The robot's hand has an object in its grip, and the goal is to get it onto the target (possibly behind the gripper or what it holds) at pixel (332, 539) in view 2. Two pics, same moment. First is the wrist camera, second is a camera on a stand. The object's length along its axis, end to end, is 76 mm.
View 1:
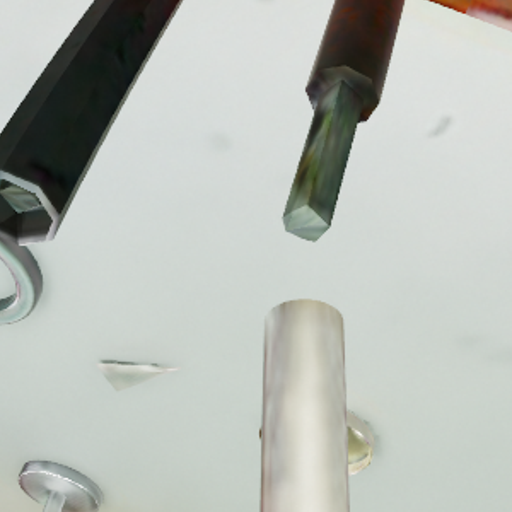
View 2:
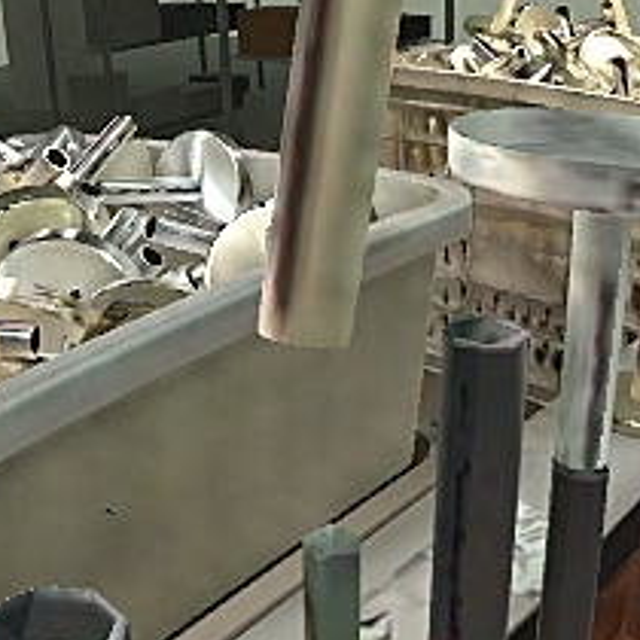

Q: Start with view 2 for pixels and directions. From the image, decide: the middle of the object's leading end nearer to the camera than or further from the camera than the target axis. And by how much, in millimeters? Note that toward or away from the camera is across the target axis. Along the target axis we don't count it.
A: 8.2 mm further
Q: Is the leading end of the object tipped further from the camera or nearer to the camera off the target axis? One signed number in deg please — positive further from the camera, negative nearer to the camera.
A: -10
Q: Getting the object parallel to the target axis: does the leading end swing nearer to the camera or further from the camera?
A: further
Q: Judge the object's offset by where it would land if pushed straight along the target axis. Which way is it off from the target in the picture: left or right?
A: Left
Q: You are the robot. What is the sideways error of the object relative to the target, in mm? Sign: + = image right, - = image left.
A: -3.1 mm
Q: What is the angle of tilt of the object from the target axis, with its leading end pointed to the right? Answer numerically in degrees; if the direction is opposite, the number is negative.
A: -9
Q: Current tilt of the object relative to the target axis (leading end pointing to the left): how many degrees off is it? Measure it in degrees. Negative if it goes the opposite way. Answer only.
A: +9
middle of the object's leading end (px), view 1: (303, 323)
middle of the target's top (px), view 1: (304, 226)
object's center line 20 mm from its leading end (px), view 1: (304, 436)
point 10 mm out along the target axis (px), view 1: (291, 265)
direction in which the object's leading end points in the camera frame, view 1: [-0.02, -0.88, 0.47]
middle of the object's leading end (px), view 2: (304, 335)
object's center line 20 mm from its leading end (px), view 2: (324, 188)
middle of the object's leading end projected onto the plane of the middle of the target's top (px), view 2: (309, 508)
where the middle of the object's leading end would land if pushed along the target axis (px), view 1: (338, 206)
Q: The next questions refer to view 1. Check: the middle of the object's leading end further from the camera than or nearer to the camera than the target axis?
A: nearer
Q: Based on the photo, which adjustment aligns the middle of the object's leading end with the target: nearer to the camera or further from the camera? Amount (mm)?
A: 7.4 mm further
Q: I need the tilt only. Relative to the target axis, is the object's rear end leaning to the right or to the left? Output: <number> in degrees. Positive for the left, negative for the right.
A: -13
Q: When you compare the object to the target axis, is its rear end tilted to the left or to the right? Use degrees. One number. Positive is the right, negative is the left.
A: +13
